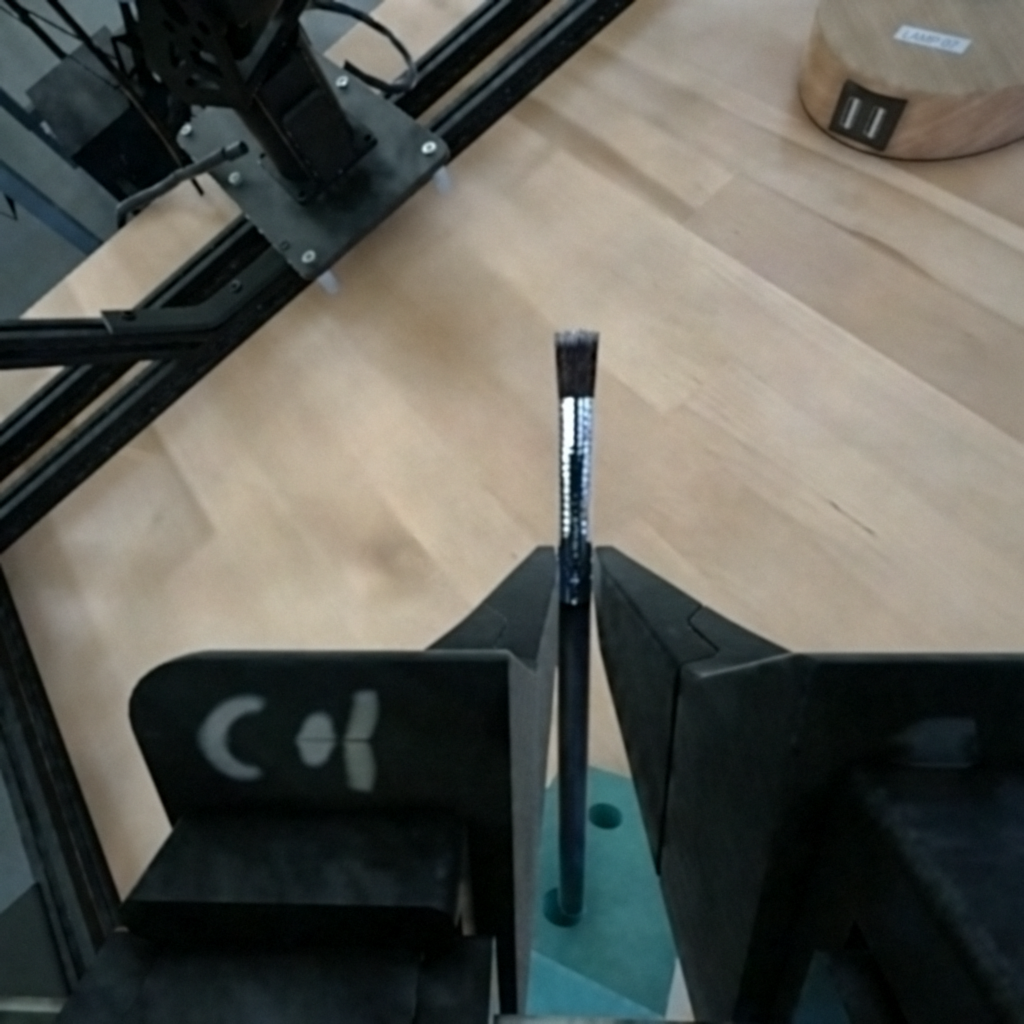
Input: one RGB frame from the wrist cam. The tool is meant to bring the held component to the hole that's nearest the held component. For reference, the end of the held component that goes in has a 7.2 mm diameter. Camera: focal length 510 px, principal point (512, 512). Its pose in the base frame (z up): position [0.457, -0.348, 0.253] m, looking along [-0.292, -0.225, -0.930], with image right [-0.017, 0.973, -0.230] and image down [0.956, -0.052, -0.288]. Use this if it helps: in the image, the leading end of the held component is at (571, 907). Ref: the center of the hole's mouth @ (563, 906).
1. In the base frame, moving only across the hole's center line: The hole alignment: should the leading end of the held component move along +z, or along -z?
-z

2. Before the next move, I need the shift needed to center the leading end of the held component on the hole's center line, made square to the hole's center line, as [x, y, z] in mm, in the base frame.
[-0.9, -2.3, -1.4]

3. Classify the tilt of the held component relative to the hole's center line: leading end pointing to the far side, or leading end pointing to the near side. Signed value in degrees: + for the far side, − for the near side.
4

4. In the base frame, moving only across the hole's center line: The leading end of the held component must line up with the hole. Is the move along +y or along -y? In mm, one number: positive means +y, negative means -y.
-2

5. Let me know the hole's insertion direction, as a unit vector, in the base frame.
[0.90, -0.08, -0.43]

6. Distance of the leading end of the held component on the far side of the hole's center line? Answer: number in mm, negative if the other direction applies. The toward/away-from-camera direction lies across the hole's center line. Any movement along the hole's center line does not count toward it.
-2
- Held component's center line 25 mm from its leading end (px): (572, 823)
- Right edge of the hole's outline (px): (585, 908)
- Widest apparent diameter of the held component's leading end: 26 px
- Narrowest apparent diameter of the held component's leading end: 24 px
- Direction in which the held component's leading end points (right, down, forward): [0.02, 0.98, 0.22]
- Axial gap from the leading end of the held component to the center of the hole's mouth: 2 mm
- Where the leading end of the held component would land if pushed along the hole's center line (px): (571, 913)
